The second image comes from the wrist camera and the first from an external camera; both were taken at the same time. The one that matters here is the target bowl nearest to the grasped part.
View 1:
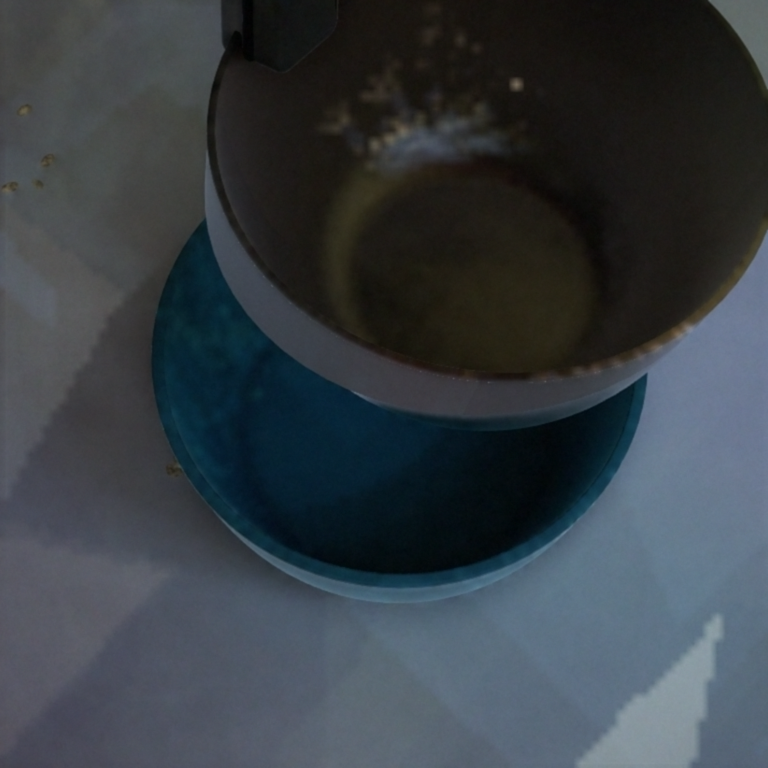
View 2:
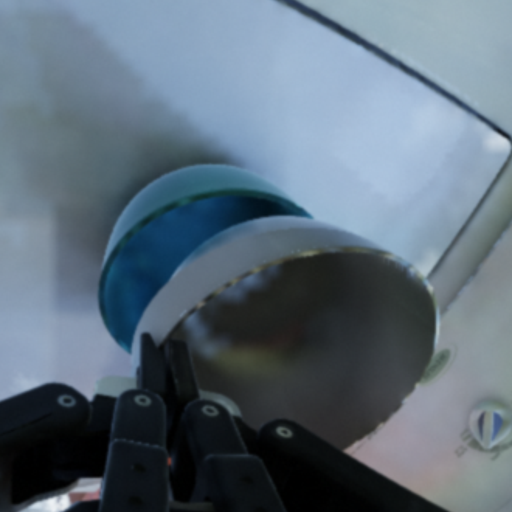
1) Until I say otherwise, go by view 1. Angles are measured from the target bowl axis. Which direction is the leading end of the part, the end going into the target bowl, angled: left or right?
left
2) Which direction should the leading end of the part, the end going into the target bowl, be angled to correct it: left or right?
right
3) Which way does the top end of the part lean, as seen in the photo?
Right
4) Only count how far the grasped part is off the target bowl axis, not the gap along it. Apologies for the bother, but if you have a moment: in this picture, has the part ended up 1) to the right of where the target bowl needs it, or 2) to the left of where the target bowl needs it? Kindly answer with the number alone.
1
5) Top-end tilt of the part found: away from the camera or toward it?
The top end is tilted 6° away from the camera.
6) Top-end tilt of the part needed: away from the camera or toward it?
The top end needs tilting 6° toward the camera.
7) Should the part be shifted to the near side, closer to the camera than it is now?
Yes
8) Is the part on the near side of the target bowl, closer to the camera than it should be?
No
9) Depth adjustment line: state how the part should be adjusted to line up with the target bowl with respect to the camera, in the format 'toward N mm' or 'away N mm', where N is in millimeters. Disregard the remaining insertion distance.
toward 10 mm
